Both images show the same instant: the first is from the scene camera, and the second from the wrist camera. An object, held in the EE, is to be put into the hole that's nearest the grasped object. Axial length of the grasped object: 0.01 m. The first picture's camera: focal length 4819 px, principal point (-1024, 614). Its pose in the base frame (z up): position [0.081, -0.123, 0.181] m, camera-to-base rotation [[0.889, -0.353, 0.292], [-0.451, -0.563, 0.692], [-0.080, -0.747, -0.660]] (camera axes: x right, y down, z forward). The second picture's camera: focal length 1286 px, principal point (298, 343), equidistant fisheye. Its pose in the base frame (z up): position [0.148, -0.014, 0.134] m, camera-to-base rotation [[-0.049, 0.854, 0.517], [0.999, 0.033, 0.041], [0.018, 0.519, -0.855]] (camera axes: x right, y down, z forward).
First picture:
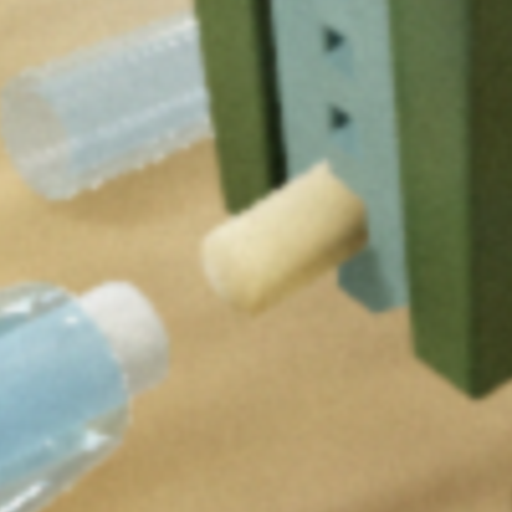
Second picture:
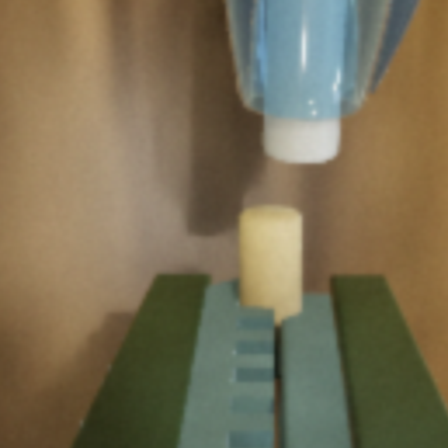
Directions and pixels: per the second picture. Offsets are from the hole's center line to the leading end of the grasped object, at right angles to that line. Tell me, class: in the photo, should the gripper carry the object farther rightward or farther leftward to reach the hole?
It should carry it farther rightward.
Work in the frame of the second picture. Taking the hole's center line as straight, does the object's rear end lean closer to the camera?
Yes
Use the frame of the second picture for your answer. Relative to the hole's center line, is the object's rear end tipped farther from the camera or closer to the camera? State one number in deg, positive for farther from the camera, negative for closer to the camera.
-6.0
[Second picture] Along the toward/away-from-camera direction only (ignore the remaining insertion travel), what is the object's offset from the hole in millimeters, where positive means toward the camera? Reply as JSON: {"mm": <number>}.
{"mm": 2.2}
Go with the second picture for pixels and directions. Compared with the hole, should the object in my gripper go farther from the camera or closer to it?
It should go farther from the camera.
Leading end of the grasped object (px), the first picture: (228, 278)
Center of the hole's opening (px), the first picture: (137, 332)
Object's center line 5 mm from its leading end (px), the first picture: (334, 211)
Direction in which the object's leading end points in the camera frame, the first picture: [-0.84, 0.51, -0.18]
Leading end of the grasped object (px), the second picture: (270, 212)
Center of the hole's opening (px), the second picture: (300, 151)
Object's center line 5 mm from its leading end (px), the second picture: (270, 296)
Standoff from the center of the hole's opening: 2.9 mm
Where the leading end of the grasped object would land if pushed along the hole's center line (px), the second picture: (272, 162)
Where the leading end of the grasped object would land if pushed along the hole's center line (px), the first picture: (164, 310)
